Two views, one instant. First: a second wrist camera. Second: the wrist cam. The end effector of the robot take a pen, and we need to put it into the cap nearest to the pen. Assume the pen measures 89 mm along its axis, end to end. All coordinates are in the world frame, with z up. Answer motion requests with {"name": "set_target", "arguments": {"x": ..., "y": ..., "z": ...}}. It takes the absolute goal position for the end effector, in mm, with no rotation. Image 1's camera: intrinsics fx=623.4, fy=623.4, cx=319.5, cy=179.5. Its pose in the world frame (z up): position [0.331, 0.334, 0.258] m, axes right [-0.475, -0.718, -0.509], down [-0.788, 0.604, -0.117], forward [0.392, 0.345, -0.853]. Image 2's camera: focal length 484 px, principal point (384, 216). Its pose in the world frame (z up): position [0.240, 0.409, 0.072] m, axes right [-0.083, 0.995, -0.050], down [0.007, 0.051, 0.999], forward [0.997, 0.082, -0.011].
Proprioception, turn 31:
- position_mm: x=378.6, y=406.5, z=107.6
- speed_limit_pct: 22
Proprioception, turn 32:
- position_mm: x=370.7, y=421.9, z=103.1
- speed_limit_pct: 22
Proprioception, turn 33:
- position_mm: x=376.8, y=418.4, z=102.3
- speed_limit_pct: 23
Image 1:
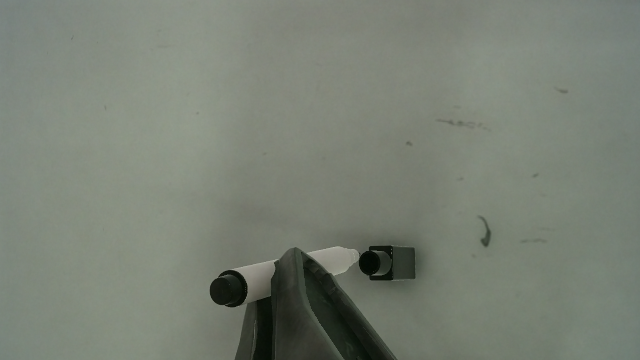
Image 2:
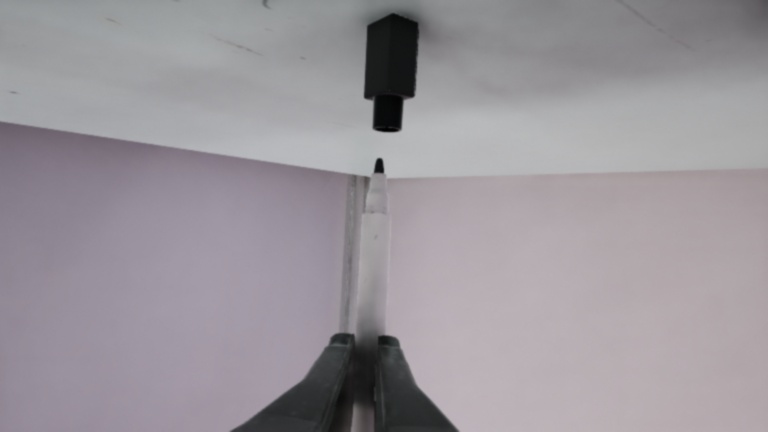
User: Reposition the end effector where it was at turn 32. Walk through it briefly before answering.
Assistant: Now at x=376.8, y=418.4, z=102.3
Move by x=-6.1, y=3.5, z=0.8
x: 376.8 - 6.1 = 370.7
y: 418.4 + 3.5 = 421.9
z: 102.3 + 0.8 = 103.1
Answer: {"name": "set_target", "arguments": {"x": 370.7, "y": 421.9, "z": 103.1}}
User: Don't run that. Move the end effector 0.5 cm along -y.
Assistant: {"name": "set_target", "arguments": {"x": 376.8, "y": 413.4, "z": 102.3}}
